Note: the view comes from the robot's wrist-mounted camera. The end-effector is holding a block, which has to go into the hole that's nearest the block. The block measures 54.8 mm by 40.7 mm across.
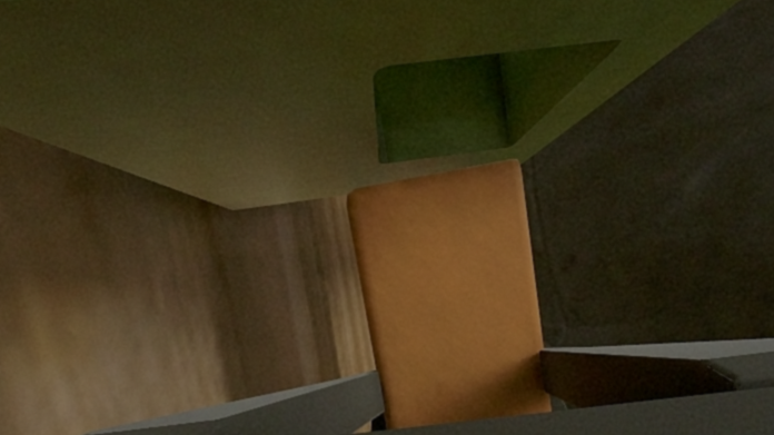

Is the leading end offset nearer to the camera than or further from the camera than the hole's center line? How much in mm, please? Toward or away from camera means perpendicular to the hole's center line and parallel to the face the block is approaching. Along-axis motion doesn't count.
11.8 mm further
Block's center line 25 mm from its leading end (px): (447, 273)
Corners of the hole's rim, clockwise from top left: (372, 67), (626, 38), (511, 147), (378, 164)
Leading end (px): (434, 190)

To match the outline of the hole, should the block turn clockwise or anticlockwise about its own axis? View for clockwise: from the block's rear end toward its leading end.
Clockwise
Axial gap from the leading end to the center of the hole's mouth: 13.6 mm
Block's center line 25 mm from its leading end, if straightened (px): (446, 274)

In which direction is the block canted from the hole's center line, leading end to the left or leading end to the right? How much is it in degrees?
0°

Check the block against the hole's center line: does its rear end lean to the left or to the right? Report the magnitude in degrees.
0°
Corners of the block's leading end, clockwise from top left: (343, 187), (519, 154), (492, 191), (384, 210)

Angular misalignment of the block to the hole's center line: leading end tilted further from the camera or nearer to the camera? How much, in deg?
1° nearer
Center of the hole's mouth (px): (465, 120)
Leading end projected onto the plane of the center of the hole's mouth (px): (427, 142)
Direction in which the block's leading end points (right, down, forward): [-0.16, -0.98, -0.12]
